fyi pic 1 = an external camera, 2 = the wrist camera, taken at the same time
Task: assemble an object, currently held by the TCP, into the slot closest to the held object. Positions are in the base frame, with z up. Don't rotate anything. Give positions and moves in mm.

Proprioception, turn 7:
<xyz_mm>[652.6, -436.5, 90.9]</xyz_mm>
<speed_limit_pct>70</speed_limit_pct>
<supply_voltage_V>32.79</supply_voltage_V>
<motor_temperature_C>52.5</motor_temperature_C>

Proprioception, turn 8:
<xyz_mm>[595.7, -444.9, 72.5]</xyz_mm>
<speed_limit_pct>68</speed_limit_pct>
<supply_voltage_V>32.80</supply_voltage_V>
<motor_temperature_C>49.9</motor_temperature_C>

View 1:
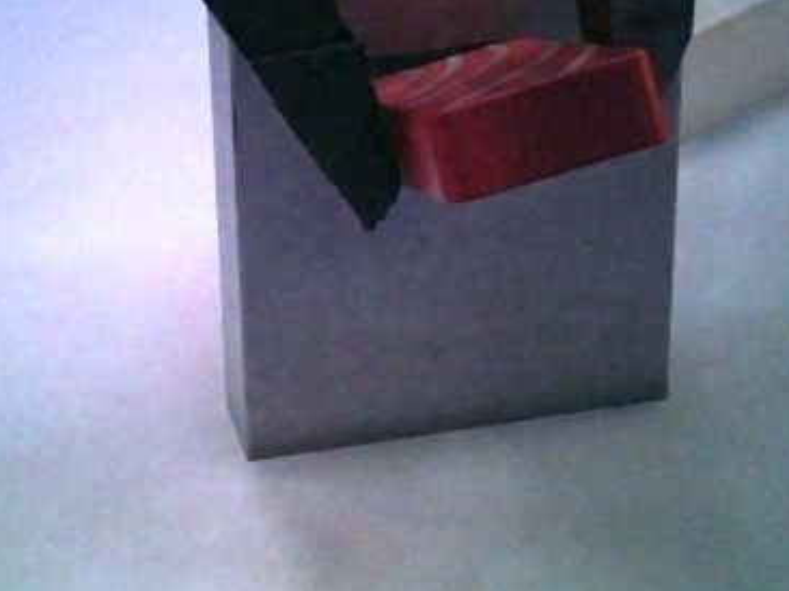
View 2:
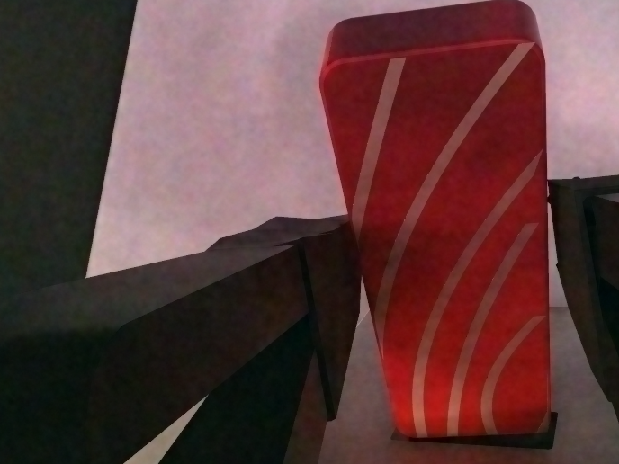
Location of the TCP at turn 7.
[652.6, -436.5, 90.9]
